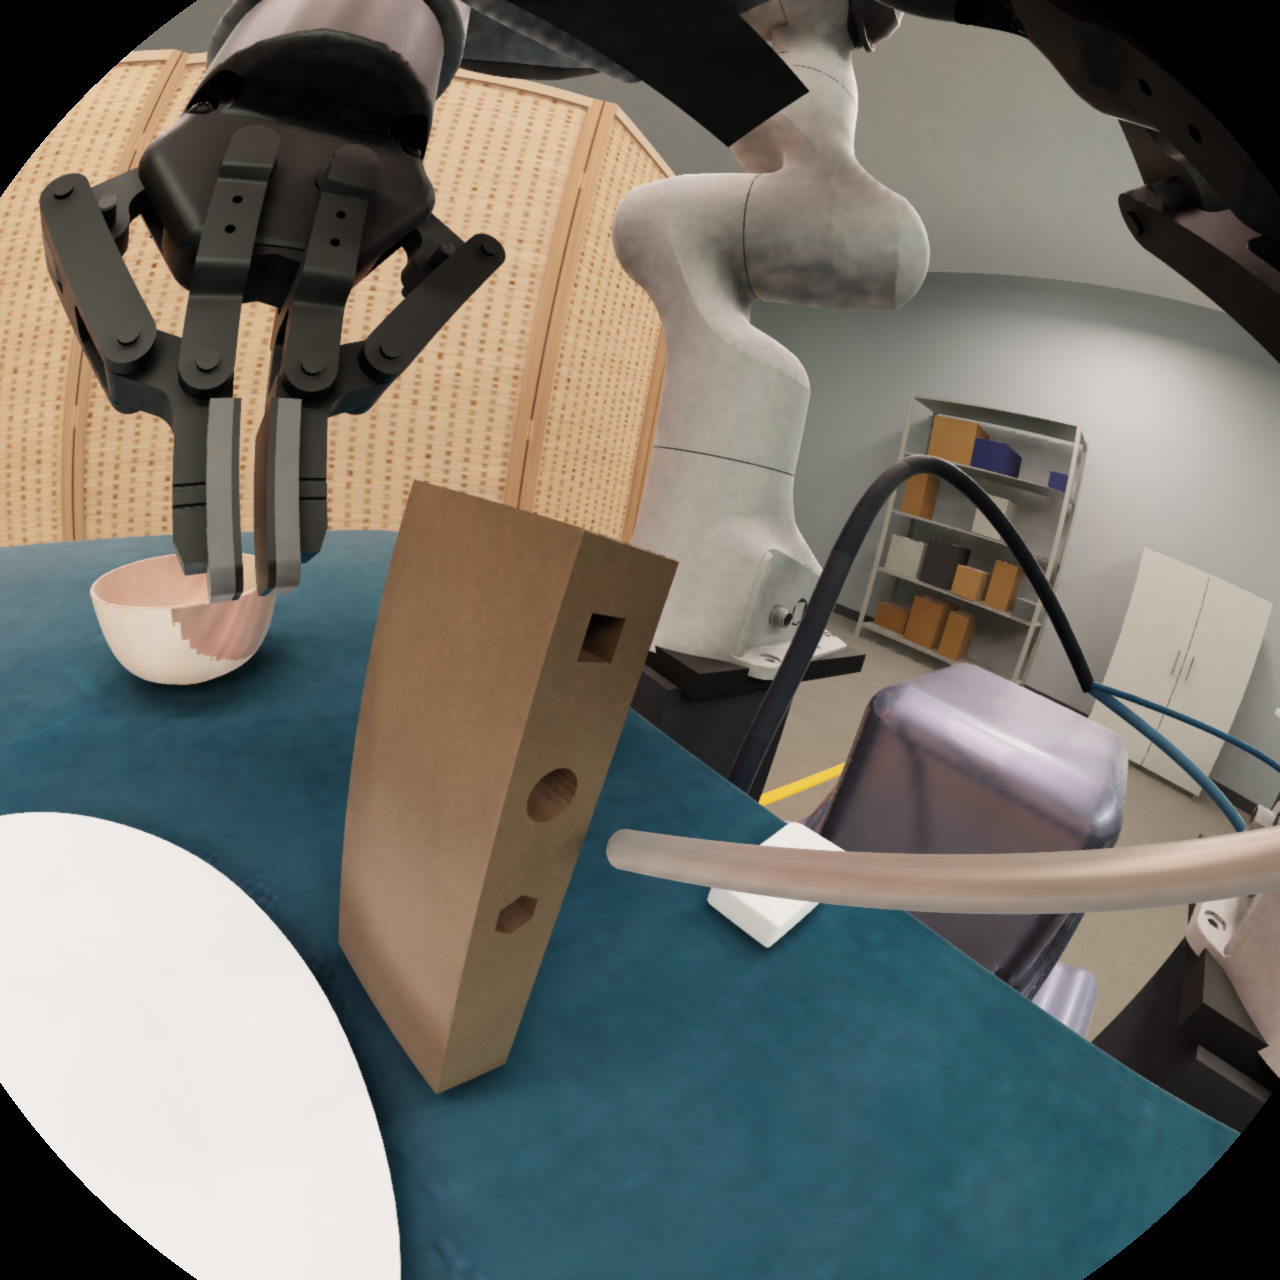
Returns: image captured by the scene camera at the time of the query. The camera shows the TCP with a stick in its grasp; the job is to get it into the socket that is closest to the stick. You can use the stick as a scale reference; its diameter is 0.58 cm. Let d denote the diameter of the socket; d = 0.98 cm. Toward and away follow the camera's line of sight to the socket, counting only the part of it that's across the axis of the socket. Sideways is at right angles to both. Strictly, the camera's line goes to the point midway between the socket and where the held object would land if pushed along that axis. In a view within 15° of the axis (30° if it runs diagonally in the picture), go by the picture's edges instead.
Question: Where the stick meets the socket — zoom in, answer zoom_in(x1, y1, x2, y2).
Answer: zoom_in(470, 730, 800, 1060)
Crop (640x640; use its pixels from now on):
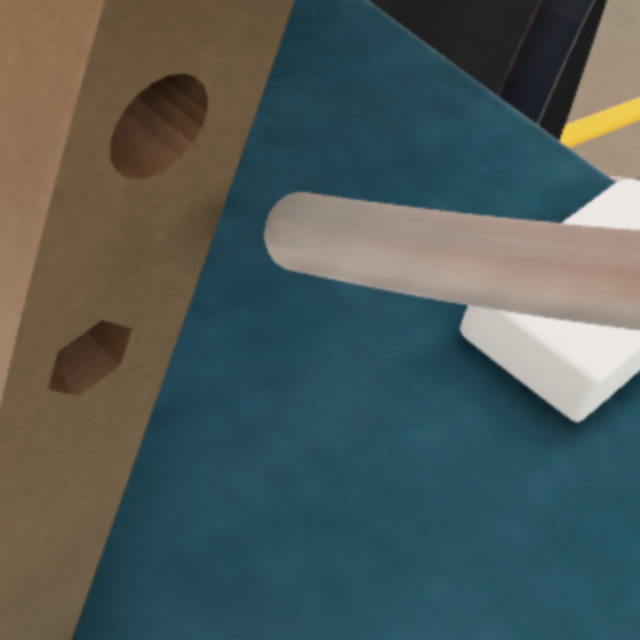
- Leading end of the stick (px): (289, 229)
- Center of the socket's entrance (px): (160, 127)
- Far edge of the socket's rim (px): (187, 150)
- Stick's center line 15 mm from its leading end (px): (450, 256)
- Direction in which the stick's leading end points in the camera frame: [-0.71, 0.15, 0.69]
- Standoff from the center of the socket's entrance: 13 mm
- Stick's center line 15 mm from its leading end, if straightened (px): (446, 347)
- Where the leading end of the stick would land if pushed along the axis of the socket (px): (174, 137)
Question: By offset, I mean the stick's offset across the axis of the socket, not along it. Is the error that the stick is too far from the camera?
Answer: Yes
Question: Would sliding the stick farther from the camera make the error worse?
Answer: Yes
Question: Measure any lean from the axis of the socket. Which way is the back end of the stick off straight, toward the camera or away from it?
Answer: Toward the camera, by 22°.
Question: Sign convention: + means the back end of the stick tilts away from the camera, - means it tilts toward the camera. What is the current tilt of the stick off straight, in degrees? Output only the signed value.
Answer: -22
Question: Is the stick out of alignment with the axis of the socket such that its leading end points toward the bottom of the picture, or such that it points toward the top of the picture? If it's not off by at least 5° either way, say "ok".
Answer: Down
